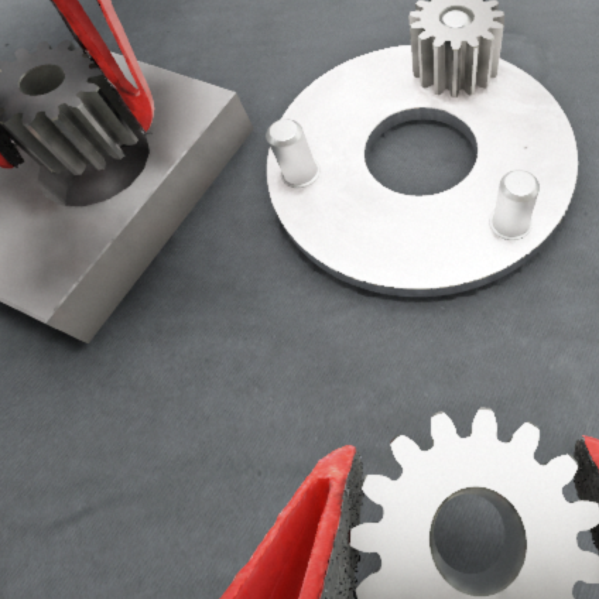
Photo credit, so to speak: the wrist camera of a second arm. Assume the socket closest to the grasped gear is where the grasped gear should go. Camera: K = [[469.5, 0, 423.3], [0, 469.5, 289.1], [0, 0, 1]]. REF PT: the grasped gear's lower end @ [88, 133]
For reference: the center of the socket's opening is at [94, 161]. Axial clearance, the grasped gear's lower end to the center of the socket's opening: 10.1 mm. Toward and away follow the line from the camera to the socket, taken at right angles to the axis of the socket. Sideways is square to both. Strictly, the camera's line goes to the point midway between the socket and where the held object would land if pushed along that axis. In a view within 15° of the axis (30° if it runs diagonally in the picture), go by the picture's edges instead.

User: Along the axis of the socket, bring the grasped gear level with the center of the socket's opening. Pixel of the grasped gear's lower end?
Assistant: [105, 151]
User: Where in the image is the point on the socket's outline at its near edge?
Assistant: [122, 191]
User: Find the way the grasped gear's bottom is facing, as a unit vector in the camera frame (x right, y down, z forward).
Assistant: [-0.01, 0.43, 0.90]
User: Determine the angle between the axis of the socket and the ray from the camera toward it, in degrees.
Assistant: 52 degrees
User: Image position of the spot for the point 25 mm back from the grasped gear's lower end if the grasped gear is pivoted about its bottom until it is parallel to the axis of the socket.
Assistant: [40, 81]
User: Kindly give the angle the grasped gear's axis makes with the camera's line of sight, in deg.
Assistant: 53 degrees
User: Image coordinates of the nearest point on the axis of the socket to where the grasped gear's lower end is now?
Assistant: [77, 144]
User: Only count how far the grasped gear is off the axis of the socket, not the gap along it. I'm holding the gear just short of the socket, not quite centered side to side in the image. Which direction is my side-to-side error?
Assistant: Rightward.
